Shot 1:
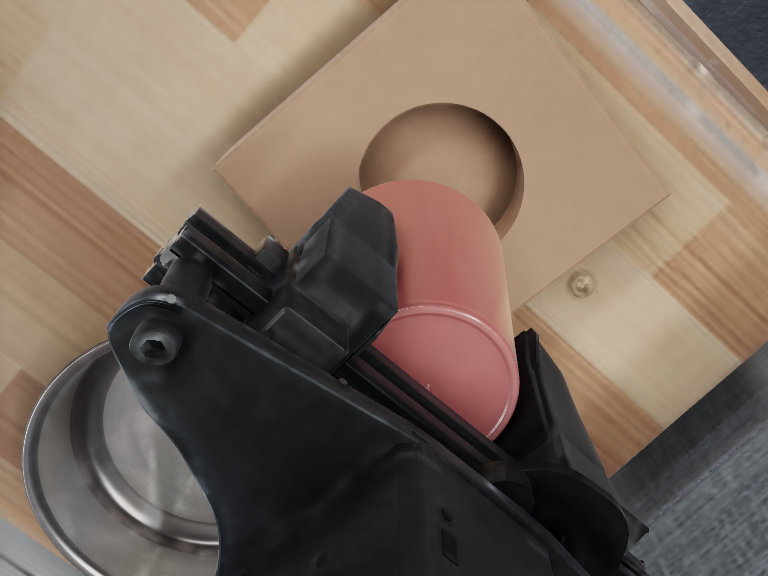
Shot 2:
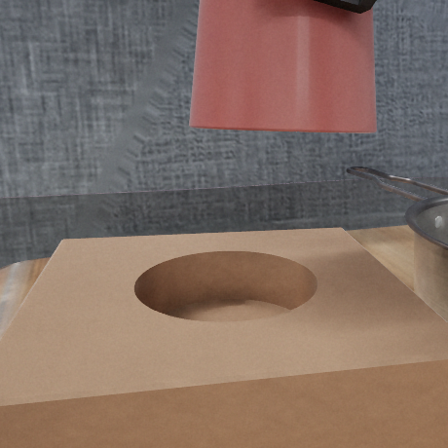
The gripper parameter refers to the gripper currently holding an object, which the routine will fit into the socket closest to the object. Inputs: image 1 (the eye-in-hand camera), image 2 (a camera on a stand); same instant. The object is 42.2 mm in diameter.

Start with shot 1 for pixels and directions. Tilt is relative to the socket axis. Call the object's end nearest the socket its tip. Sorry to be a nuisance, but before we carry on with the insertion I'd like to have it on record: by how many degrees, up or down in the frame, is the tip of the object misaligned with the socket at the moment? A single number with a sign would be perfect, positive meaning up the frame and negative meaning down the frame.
+4°
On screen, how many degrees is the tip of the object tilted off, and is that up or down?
4°, up
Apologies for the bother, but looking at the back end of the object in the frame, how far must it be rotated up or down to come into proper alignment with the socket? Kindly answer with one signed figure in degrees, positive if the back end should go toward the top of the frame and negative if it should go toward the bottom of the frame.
+4°
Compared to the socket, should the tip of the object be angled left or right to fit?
Right.
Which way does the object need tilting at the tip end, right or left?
Right
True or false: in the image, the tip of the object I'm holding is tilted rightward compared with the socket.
False
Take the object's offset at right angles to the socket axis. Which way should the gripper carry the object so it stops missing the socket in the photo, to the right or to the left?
It should carry it to the right.
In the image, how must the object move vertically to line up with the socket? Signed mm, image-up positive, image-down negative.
+10.6 mm
